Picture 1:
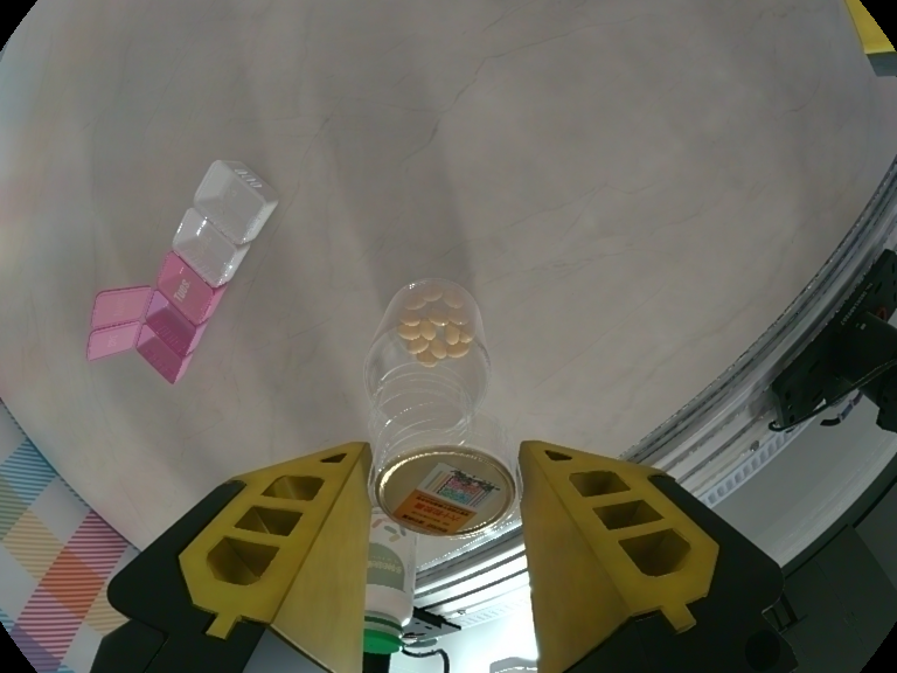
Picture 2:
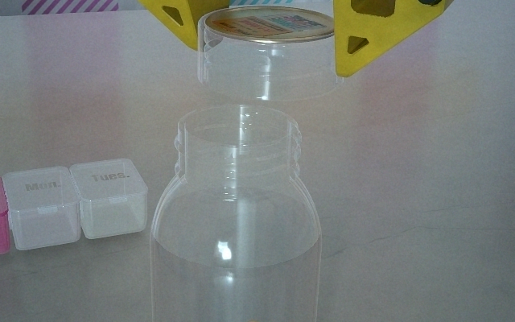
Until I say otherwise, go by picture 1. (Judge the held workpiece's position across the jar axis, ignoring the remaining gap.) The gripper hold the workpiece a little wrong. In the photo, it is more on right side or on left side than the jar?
Right side
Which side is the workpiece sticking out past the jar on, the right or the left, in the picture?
right
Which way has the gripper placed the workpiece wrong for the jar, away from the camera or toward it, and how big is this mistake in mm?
Toward the camera, 2.8 mm.
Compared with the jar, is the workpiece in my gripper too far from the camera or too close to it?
It's too close to the camera.
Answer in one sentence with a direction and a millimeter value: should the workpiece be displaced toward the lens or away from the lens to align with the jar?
It should be displaced 2.8 mm away from the lens.
